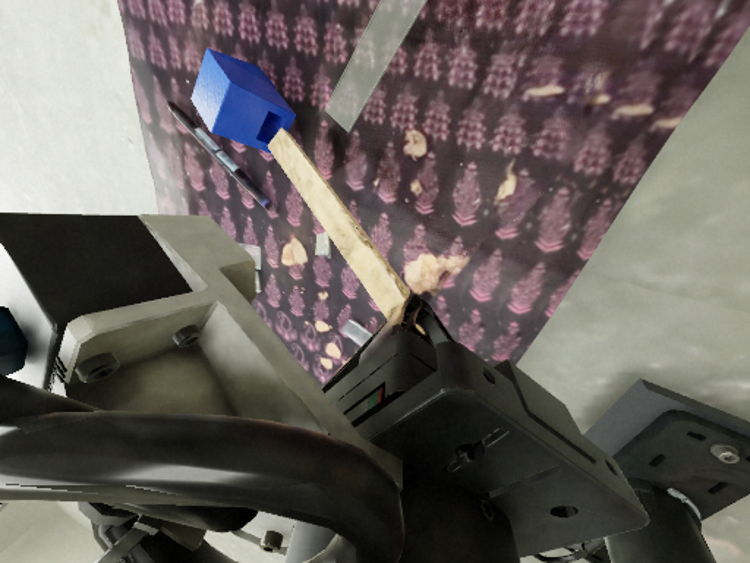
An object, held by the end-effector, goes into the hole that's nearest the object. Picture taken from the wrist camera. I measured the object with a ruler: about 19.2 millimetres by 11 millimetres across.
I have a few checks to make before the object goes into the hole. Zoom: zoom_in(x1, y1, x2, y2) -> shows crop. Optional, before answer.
zoom_in(200, 70, 350, 220)
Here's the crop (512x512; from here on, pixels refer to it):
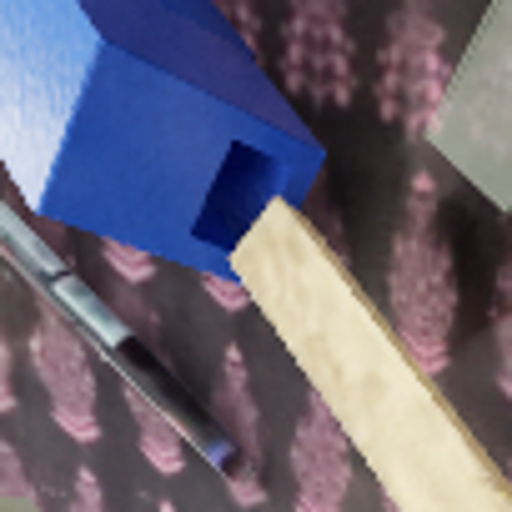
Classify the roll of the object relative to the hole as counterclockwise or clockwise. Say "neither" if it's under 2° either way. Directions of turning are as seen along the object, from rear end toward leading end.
clockwise
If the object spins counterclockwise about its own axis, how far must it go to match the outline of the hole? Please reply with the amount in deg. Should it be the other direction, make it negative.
12.1
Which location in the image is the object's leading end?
x=268, y=239
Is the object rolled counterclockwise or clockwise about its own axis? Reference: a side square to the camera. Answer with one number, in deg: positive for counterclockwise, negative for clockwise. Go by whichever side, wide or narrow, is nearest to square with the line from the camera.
17.2
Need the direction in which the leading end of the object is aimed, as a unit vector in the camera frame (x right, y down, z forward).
[-0.54, -0.76, 0.36]
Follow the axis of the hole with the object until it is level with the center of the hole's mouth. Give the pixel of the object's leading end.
x=263, y=232
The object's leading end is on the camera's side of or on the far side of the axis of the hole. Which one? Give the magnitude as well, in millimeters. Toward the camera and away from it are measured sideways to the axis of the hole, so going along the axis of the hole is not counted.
far side, 9.4 mm
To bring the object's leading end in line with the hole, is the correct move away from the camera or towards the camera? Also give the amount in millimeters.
towards, 9.4 mm
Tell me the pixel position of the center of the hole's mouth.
x=241, y=201
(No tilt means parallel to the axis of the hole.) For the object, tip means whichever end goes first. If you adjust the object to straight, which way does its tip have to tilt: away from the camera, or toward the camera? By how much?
Toward the camera, 1.6 degrees
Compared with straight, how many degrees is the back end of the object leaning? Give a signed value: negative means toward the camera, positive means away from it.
-1.6°
